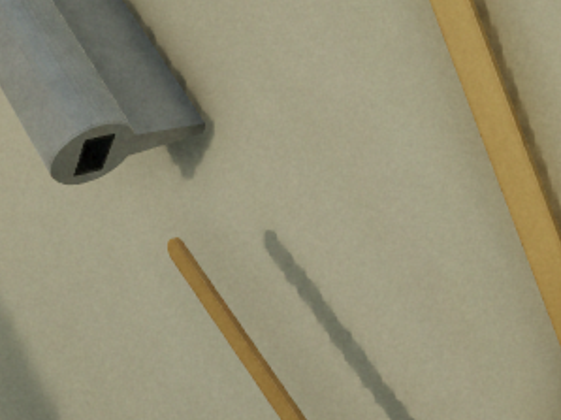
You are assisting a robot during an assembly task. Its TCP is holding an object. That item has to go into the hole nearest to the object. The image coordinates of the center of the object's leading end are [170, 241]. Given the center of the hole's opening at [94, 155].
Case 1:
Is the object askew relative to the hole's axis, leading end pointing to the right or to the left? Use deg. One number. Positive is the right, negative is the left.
-3

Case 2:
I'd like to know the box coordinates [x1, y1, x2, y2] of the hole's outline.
[76, 137, 112, 173]

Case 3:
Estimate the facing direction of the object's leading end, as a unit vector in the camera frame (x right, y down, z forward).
[-0.55, -0.77, 0.32]

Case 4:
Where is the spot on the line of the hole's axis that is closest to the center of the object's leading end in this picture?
[152, 253]

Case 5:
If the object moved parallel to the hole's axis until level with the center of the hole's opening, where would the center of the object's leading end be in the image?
[110, 143]

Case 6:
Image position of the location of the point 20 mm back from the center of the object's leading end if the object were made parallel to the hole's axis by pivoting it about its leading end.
[230, 338]
